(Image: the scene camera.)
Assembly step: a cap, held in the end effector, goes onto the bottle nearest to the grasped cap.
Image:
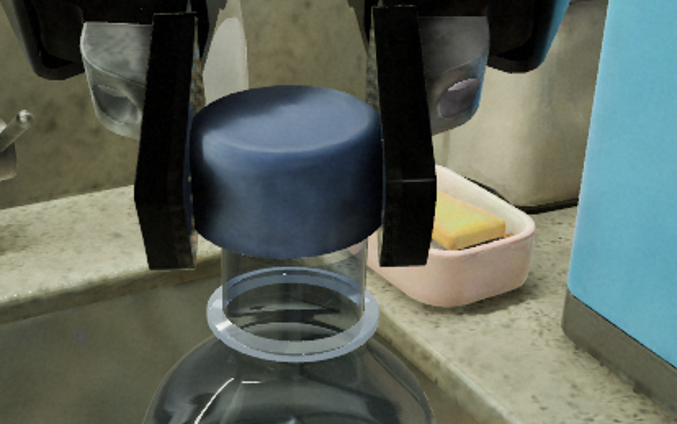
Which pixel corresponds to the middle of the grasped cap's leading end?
(288,209)
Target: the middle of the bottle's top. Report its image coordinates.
(293,303)
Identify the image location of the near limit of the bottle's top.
(292,350)
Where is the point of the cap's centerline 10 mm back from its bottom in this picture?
(286,152)
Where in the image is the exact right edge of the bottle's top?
(380,305)
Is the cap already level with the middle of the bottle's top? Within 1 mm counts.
no
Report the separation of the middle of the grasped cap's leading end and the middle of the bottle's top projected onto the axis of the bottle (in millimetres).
19.3
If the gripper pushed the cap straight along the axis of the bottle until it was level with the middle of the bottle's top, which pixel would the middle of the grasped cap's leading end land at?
(286,312)
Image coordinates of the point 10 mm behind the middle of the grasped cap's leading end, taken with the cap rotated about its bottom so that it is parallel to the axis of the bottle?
(289,151)
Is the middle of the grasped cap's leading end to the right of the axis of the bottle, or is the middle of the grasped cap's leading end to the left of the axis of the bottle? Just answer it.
left
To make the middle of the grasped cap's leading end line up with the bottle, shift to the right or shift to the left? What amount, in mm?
1.2 mm right
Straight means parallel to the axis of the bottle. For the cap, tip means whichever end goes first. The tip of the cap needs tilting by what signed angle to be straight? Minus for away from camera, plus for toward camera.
+2.9°
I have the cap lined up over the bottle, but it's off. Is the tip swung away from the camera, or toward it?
Away from the camera.
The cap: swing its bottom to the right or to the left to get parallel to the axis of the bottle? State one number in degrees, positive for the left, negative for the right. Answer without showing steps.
2.4
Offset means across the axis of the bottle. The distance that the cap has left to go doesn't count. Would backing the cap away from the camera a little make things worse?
No
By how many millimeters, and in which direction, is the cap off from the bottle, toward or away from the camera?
3.1 mm toward the camera
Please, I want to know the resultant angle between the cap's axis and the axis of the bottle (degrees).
3.8
